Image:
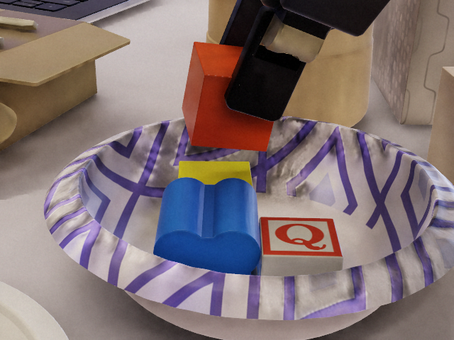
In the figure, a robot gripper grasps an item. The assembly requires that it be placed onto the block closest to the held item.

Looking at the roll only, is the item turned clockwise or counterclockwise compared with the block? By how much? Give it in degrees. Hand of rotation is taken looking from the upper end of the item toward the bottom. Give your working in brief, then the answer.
Across its bottom, its midline runs from (185, 126) to (258, 132)
Matched to the block, that would run from (185, 123) to (259, 135)
So it's rolled about 8° counterclockwise
=> 8° counterclockwise

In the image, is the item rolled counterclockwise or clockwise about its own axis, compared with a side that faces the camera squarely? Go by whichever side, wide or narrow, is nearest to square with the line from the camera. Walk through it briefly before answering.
Across its bottom, its midline runs from (185, 126) to (258, 132)
Square to the camera, that would run from (186, 121) to (259, 137)
So it's rolled about 15° counterclockwise
=> counterclockwise

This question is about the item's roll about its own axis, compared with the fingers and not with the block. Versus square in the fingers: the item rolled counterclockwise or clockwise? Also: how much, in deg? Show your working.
Across its bottom, its midline runs from (185, 126) to (258, 132)
Square in the fingers, that would run from (185, 125) to (259, 133)
So it's rolled about 2° counterclockwise
=> 2° counterclockwise

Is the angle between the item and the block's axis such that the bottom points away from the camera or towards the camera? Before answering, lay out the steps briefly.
If it were straight, the item would be seen about 67° from end-on
It's seen about 62° from end-on
Its upper end leans 67 - 62 = 5° towards the camera, so its bottom points away from the camera
=> away

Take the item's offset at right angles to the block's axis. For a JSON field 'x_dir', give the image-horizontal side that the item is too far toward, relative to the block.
right
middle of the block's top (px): (215, 176)
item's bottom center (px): (222, 129)
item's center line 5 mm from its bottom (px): (225, 118)
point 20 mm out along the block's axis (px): (215, 129)
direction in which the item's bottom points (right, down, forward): [-0.19, 0.84, 0.51]
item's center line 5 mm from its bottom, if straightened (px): (223, 117)
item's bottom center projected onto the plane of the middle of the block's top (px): (221, 175)
